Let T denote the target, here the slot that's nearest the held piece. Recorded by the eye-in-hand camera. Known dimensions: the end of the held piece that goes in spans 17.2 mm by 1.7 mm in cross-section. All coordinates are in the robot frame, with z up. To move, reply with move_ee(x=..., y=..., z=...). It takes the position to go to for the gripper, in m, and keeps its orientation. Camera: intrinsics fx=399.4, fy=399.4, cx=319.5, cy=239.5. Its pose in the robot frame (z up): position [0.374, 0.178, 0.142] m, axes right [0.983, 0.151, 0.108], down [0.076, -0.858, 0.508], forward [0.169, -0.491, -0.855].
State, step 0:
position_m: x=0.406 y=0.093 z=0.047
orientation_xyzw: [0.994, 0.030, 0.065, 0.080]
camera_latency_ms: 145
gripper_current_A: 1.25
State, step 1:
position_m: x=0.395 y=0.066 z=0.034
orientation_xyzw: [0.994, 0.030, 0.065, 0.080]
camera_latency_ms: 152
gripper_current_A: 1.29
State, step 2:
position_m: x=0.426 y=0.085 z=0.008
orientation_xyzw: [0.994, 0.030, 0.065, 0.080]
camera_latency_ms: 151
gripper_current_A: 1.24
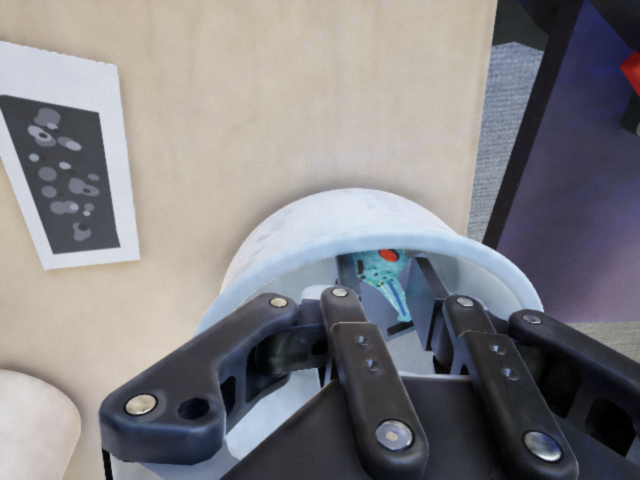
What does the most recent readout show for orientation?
[0.994, 0.030, 0.065, 0.080]
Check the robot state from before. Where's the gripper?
x=0.426 y=0.085 z=0.008
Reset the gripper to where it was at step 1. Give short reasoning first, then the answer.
Now at x=0.426 y=0.085 z=0.008
Move by x=-0.031 y=-0.019 z=0.026
x: 0.426 - 0.031 = 0.395
y: 0.085 - 0.019 = 0.066
z: 0.008 + 0.026 = 0.034
Final answer: move_ee(x=0.395, y=0.066, z=0.034)
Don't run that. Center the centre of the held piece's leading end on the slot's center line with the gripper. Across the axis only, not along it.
move_ee(x=0.424, y=0.083, z=0.008)
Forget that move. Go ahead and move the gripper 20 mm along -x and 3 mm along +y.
move_ee(x=0.406, y=0.088, z=0.008)
